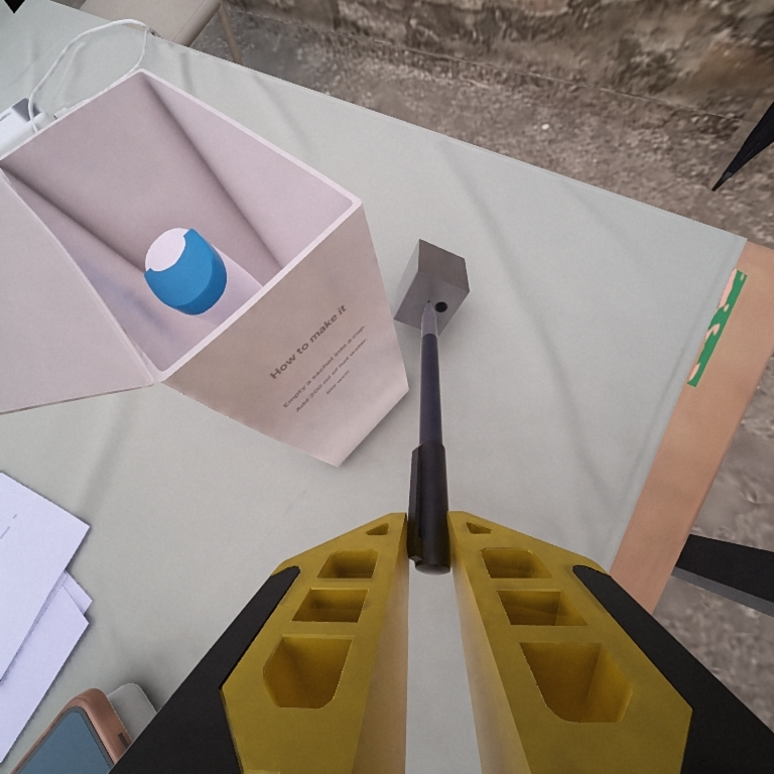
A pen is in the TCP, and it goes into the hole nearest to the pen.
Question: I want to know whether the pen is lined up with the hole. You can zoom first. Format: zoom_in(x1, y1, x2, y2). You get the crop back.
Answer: zoom_in(380, 240, 490, 350)
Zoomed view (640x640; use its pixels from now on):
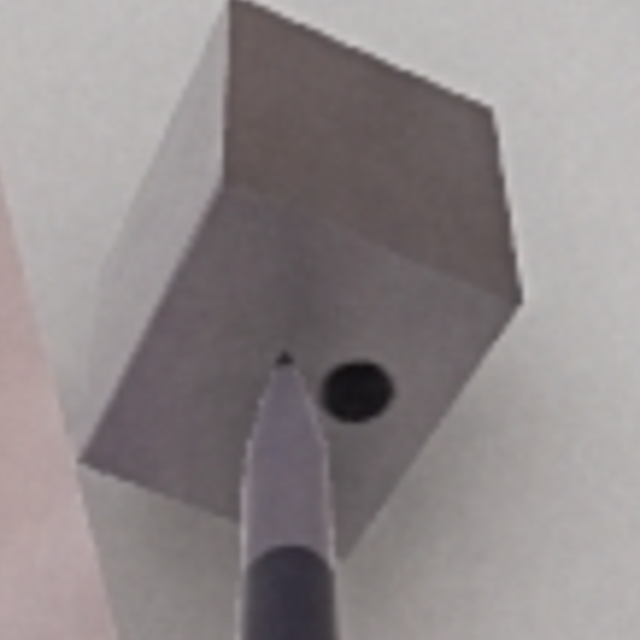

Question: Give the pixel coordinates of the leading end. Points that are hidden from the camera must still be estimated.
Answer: (284, 354)

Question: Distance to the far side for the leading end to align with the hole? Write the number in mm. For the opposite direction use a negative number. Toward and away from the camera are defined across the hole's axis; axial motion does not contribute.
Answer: 6

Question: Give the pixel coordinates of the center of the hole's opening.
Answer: (356, 392)

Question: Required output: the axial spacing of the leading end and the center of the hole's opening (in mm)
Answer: 1 mm

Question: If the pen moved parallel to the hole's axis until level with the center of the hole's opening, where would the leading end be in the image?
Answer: (284, 347)

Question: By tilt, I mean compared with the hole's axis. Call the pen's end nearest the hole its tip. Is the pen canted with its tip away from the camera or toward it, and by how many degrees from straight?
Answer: Tip away from the camera, 5°

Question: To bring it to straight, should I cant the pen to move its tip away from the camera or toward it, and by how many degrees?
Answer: Tip toward the camera, 5°

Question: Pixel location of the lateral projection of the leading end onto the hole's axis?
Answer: (357, 398)

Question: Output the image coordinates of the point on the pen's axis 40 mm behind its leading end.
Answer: (286, 575)
